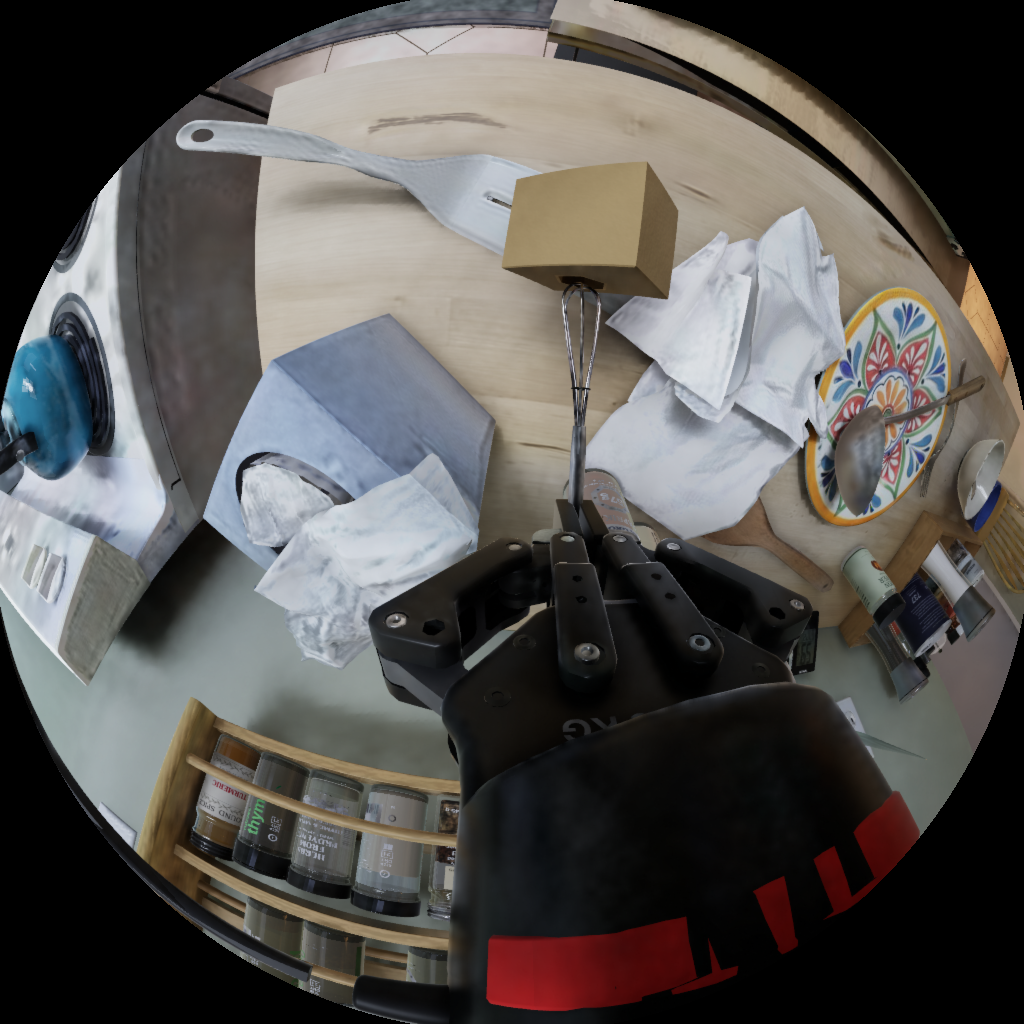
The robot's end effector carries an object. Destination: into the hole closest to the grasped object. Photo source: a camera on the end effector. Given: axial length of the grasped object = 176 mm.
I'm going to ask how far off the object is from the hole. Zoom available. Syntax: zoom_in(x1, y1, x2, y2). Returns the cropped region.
zoom_in(480, 230, 650, 400)
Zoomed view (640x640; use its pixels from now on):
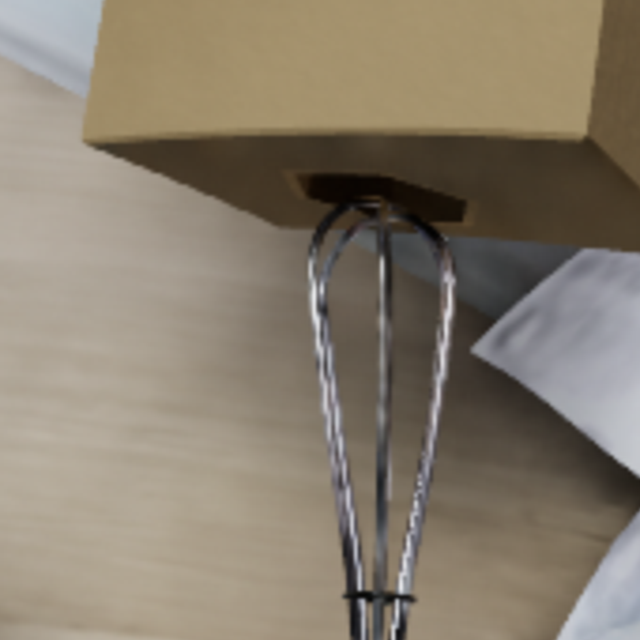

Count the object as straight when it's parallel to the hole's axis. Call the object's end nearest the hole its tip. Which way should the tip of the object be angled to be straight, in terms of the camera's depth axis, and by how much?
Toward the camera, 7°

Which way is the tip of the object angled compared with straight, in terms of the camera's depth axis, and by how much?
Away from the camera, 7°

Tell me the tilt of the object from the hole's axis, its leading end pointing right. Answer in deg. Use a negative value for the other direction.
-8

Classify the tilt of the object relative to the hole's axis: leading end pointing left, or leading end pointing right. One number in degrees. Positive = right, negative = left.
-8
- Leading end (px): (382, 197)
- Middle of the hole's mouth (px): (382, 198)
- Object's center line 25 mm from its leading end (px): (382, 396)
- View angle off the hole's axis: 76 degrees
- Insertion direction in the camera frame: [0.14, -0.90, -0.40]
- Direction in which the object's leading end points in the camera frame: [0.02, -0.96, -0.27]
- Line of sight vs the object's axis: 69 degrees
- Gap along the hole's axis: 0.6 mm
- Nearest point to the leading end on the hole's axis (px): (382, 202)
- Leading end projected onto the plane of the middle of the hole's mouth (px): (383, 193)
